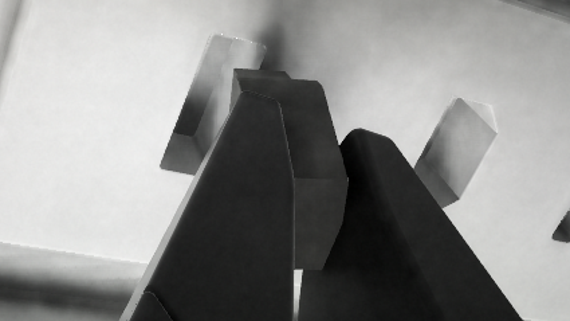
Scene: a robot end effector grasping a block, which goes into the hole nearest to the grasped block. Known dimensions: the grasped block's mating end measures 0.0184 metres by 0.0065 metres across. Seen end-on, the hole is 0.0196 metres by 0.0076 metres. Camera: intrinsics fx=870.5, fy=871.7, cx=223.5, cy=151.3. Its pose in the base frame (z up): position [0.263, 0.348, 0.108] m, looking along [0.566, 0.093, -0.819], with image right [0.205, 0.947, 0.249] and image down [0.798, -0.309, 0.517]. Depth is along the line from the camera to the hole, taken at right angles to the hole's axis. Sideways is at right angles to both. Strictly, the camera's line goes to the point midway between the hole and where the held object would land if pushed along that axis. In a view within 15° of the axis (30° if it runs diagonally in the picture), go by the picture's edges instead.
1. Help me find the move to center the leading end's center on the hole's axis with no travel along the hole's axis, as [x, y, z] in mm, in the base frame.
[-4.4, -3.5, 0.0]
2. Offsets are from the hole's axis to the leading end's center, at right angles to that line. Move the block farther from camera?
No
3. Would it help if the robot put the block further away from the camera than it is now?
No
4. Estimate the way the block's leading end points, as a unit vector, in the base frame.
[0.24, 0.05, -0.97]
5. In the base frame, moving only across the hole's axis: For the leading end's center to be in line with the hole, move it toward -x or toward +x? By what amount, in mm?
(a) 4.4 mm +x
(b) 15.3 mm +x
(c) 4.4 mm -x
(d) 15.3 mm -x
c
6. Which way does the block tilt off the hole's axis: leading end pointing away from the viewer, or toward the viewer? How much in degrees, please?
Away, 14°
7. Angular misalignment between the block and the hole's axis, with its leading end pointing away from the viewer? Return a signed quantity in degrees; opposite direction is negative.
14
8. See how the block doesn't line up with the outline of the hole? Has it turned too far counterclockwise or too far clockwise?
counterclockwise
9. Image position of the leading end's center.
(251, 141)
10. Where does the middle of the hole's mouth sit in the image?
(212, 109)
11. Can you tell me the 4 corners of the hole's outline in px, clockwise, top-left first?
(212, 32), (268, 47), (212, 179), (158, 168)
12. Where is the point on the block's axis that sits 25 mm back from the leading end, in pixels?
(296, 221)
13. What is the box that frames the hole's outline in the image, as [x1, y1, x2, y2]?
[158, 32, 268, 179]
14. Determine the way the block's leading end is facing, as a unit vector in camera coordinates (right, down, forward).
[-0.14, -0.33, 0.93]
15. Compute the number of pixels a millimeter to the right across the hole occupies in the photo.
8.0
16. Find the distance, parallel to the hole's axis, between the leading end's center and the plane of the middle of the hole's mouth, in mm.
3.0 mm
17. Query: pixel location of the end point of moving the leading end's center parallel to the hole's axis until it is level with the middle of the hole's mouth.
(245, 129)
